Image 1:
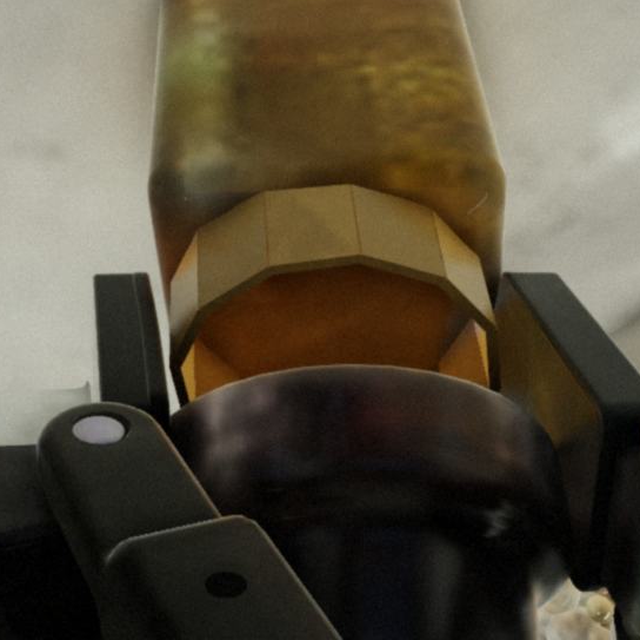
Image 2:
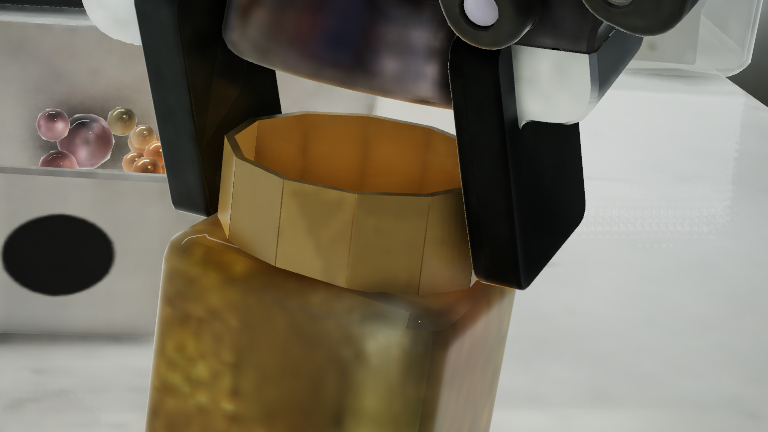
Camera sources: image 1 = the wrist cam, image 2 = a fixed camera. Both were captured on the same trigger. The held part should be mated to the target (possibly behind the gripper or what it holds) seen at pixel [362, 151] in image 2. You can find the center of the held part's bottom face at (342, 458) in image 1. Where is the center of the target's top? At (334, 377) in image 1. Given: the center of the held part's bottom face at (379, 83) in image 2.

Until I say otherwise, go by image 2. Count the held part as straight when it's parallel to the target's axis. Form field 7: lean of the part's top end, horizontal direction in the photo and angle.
Right, 5°
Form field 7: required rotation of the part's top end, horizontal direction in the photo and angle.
Left, 5°
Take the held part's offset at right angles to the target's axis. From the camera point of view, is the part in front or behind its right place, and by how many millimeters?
Behind, 3.2 mm
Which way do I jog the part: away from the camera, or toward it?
toward
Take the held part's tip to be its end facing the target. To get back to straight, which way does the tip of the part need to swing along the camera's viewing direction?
Away from the camera
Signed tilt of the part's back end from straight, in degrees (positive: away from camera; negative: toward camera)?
+9°
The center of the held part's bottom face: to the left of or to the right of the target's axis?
Right
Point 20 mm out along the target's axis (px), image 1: (351, 515)
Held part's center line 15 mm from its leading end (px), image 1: (352, 582)
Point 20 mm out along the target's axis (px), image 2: (378, 13)
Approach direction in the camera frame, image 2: [-0.11, 0.94, 0.32]
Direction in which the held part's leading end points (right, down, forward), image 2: [-0.20, 0.97, 0.16]
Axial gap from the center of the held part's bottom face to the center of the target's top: 9.3 mm
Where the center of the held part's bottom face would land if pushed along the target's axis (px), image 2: (371, 146)
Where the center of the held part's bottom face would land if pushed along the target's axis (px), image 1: (335, 397)
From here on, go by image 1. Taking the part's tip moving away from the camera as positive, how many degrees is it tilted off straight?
-10°
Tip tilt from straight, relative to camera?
10° toward the camera.
